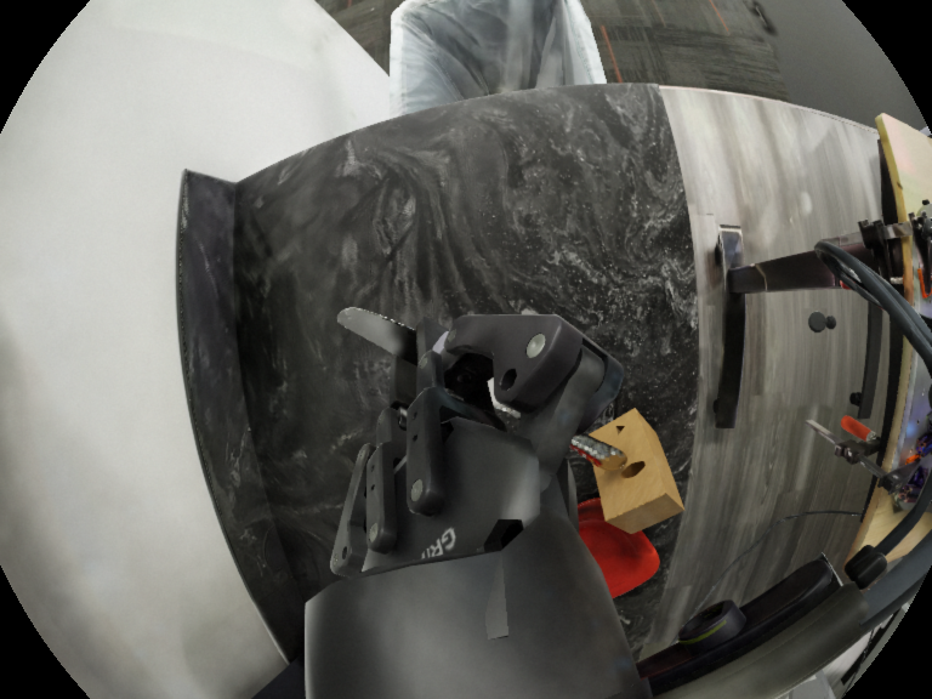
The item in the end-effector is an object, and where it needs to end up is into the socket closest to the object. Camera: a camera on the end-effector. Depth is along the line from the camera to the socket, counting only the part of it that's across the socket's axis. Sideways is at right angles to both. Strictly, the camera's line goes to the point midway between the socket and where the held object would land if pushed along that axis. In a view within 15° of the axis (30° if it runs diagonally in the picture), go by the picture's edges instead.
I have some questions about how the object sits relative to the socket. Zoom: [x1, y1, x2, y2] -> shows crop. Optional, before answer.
[560, 410, 690, 540]
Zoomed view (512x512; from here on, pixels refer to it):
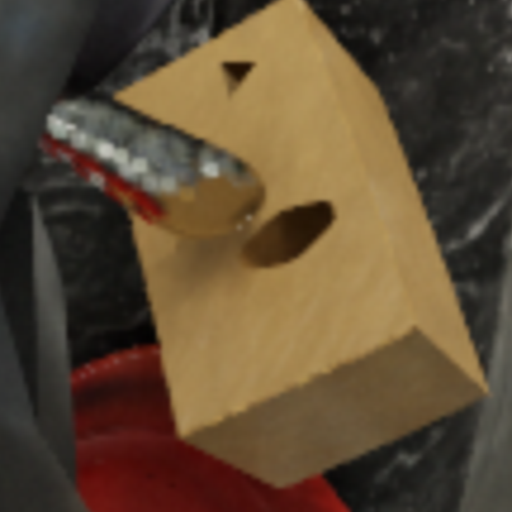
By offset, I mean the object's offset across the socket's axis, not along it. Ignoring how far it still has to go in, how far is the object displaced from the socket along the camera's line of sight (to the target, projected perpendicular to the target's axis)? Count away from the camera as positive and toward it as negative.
+5.9 mm
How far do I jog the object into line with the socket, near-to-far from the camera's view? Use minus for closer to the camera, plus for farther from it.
-5.9 mm
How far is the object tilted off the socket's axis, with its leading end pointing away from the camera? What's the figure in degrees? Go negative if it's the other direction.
-2
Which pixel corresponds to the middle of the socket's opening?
(286, 235)
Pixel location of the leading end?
(241, 217)
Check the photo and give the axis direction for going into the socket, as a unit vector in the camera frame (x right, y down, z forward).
[0.70, 0.56, 0.43]
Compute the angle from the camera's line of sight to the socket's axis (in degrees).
31°
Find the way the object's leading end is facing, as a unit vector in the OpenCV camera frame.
[0.78, 0.49, 0.39]
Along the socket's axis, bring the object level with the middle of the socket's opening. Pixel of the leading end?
(259, 232)
